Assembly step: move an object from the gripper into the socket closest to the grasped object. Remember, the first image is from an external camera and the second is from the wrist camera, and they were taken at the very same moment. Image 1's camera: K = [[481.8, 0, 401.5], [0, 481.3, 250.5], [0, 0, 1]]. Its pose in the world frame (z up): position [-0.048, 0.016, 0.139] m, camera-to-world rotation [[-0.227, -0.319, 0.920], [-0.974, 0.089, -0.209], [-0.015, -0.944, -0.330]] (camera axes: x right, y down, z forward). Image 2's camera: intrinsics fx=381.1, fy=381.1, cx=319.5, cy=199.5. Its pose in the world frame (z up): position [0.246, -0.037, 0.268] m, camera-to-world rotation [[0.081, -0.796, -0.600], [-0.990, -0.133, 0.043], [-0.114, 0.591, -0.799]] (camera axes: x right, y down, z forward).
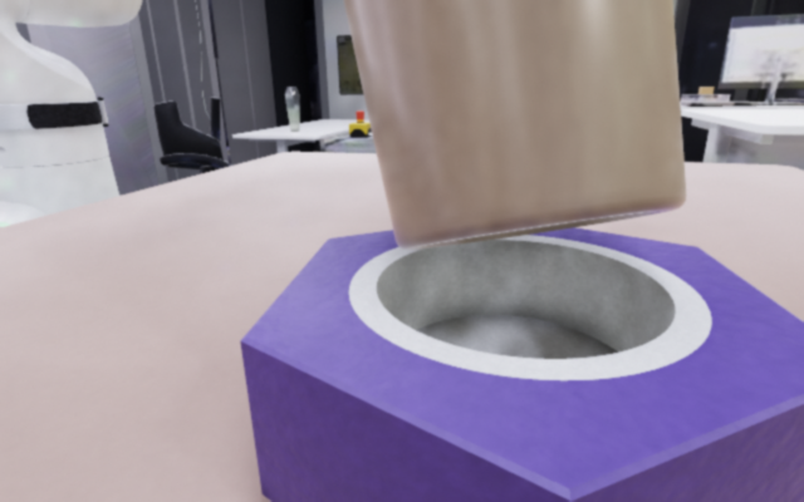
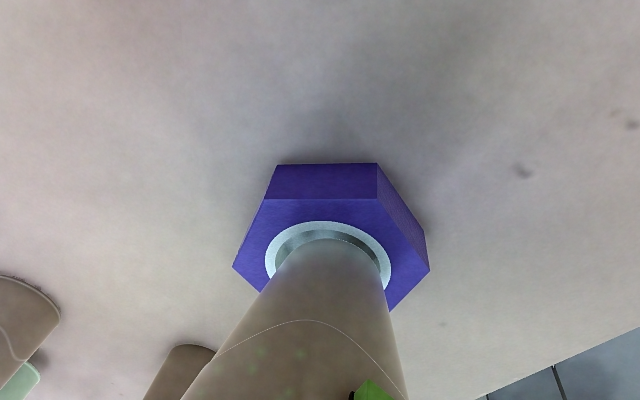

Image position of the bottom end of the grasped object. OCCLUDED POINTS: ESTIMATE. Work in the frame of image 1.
[531, 231]
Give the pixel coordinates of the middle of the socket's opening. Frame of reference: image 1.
[516, 283]
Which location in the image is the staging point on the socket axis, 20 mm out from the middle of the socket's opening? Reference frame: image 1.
[521, 206]
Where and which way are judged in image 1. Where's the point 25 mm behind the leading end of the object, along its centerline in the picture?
[516, 131]
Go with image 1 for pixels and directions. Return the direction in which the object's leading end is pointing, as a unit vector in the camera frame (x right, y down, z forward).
[0.14, 0.99, -0.02]
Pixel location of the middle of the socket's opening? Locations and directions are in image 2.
[327, 269]
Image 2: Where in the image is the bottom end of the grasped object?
[329, 285]
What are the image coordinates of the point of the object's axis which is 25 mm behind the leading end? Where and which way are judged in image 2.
[325, 305]
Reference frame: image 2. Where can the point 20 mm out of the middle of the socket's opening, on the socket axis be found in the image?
[323, 293]
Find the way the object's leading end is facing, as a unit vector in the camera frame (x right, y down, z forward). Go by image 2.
[0.12, -0.25, 0.96]
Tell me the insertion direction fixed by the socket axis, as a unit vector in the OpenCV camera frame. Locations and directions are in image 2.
[0.11, -0.59, 0.80]
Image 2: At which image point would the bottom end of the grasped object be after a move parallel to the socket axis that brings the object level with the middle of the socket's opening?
[331, 270]
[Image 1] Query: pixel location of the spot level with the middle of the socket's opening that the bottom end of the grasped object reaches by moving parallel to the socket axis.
[527, 282]
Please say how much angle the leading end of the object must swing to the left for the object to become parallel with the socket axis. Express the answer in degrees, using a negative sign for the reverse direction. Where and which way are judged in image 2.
+3
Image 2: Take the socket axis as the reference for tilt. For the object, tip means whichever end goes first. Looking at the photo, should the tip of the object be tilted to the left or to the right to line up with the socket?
To the left.
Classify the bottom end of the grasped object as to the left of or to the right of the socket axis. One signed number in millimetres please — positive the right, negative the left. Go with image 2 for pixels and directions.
+3.1
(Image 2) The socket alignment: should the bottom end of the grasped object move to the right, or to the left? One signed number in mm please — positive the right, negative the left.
-3.1
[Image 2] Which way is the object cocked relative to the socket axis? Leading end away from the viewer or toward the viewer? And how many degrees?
22° away
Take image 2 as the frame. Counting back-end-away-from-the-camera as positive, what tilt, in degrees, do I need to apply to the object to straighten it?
22 degrees
